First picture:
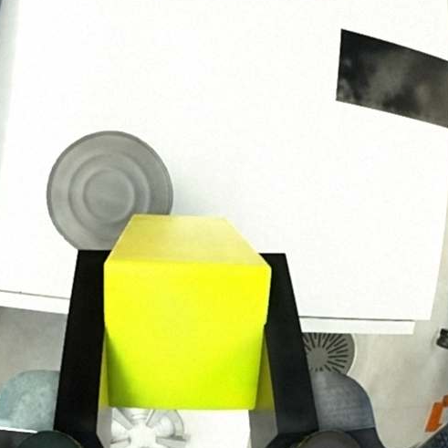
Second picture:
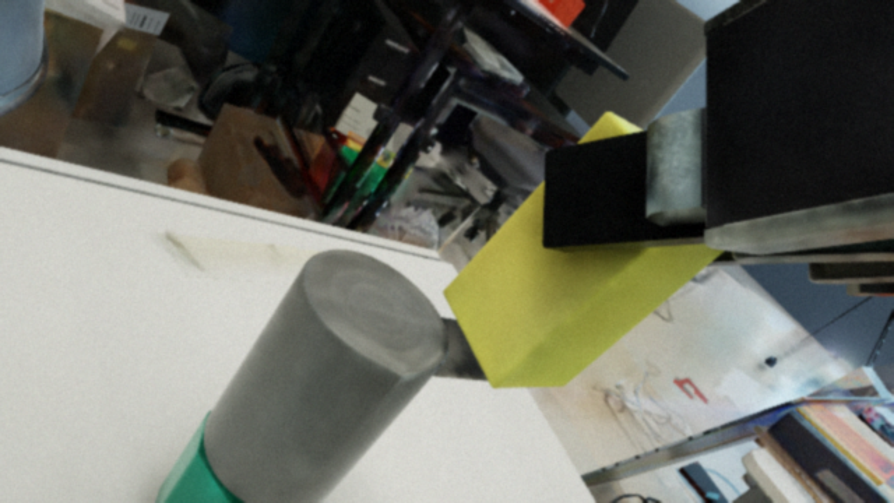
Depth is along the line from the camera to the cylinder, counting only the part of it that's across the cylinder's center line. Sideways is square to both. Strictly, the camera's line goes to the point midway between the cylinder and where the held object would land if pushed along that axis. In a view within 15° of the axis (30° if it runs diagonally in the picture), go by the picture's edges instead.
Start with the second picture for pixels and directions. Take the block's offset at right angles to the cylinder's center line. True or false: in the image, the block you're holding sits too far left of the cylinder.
False
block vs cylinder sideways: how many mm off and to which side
29.7 mm, right
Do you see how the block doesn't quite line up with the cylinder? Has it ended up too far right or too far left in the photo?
It's ended up too far right.
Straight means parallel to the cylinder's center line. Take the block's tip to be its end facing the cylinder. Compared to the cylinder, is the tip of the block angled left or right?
Left.
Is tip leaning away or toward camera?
away
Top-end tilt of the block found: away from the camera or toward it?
The top end is tilted 3° toward the camera.
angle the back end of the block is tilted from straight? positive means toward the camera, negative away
+3°
